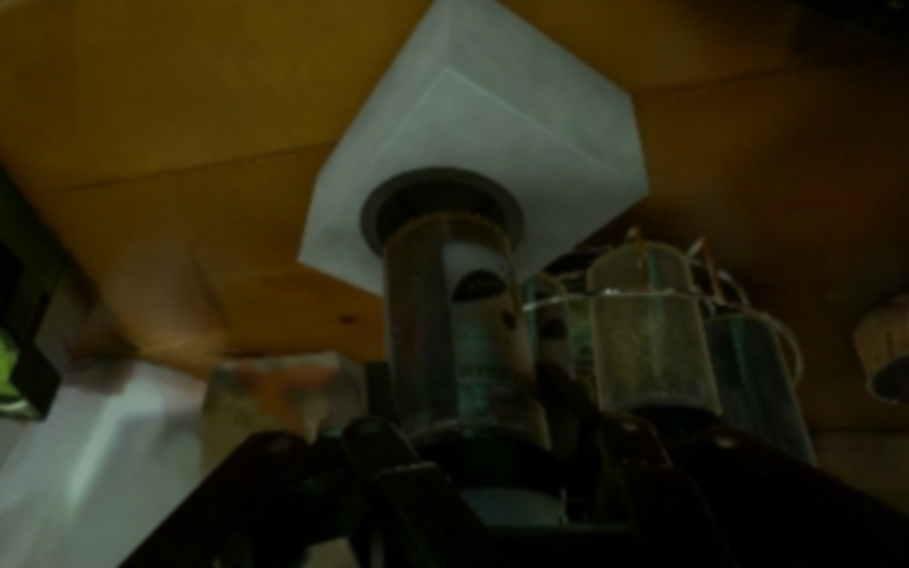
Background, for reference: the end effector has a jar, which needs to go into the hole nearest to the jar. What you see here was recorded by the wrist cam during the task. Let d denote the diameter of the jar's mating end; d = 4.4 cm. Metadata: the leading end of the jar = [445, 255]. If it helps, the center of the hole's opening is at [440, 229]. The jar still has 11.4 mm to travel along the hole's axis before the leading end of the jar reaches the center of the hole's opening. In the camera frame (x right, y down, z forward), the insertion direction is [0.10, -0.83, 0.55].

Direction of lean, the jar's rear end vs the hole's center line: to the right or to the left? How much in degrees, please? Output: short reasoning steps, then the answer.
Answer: Leading end at [445, 255]
50 mm back along its center line: [459, 380]
If it were straight, that would be at [437, 384]
The difference has a component of 21.8 px to the right
At about 3.38 px/mm, that's 21.8 / 3.38 = 6.4 mm
Its rear end leans asin(6.4 / 50) = 7° that way, so its leading end points to the left
Answer: 7° right
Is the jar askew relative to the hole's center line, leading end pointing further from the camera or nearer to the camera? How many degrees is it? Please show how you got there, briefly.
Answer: If it were straight, the jar would be seen about 50° from end-on
It's seen about 47° from end-on
Its rear end leans 50 - 47 = 3° nearer to the camera, so its leading end points further from the camera
Answer: 3° further
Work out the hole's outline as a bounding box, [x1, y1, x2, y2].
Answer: [375, 180, 507, 270]
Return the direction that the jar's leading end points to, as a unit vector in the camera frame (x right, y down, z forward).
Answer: [-0.03, -0.80, 0.60]
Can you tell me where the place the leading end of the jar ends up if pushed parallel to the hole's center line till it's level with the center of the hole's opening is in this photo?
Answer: [446, 230]
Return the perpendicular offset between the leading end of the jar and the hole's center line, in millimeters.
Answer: 2.2
